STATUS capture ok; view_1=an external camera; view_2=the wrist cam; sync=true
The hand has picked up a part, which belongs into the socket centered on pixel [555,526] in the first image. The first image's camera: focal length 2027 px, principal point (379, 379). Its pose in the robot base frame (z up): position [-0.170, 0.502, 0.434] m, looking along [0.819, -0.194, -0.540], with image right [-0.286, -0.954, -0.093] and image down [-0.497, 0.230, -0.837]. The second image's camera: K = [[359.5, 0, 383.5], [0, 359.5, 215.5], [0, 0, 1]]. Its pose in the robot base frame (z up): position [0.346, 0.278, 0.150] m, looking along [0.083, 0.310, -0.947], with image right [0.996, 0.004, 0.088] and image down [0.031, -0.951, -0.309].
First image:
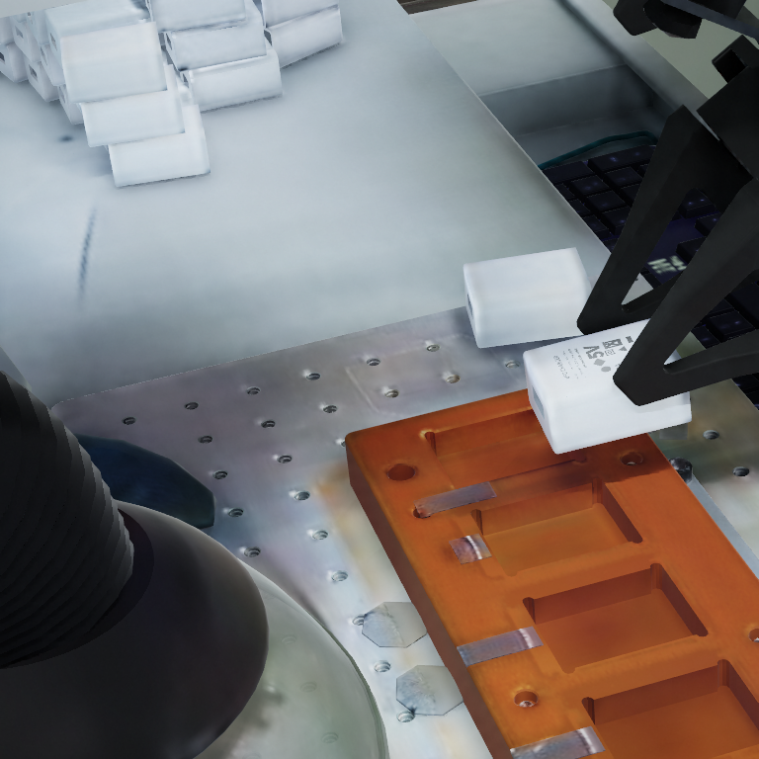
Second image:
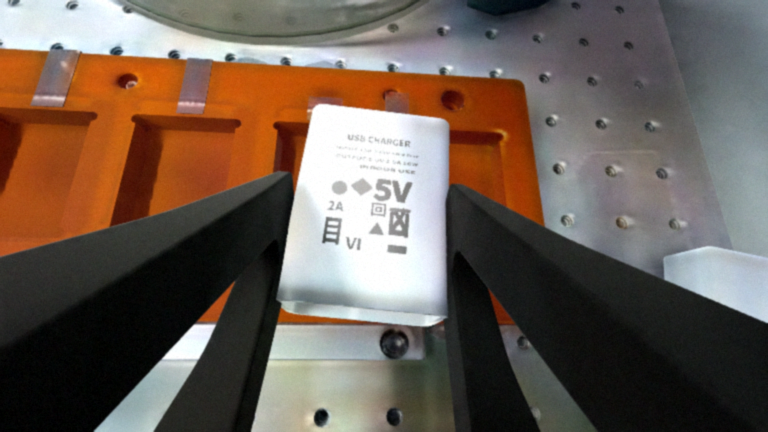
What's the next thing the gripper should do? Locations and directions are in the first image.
Tilt the part's tail end 3° right, pivoting on its leading end. Twist it 5° counterclockwise, as seen from its tail end. Shift the part 19.2 mm left and 24.0 mm to the near side. Then slide it straight in.
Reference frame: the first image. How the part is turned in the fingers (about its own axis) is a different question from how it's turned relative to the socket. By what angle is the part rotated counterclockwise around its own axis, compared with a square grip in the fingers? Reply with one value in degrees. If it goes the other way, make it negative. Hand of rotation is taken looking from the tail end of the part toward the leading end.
-2
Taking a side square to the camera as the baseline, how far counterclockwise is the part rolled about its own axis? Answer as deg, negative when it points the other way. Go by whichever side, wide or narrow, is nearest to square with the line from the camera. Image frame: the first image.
+14
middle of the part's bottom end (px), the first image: (608, 413)
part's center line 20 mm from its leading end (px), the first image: (603, 363)
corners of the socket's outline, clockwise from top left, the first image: (468, 511), (600, 477), (645, 541), (507, 578)
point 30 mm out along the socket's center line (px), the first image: (551, 451)
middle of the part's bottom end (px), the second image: (368, 232)
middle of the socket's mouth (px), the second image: (321, 180)
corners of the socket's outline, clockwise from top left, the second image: (273, 120), (376, 125), (374, 246), (259, 243)
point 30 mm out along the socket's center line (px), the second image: (313, 137)
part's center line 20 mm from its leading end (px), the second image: (372, 202)
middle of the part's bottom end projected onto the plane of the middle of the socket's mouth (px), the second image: (364, 253)
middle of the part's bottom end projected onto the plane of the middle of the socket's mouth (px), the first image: (611, 480)
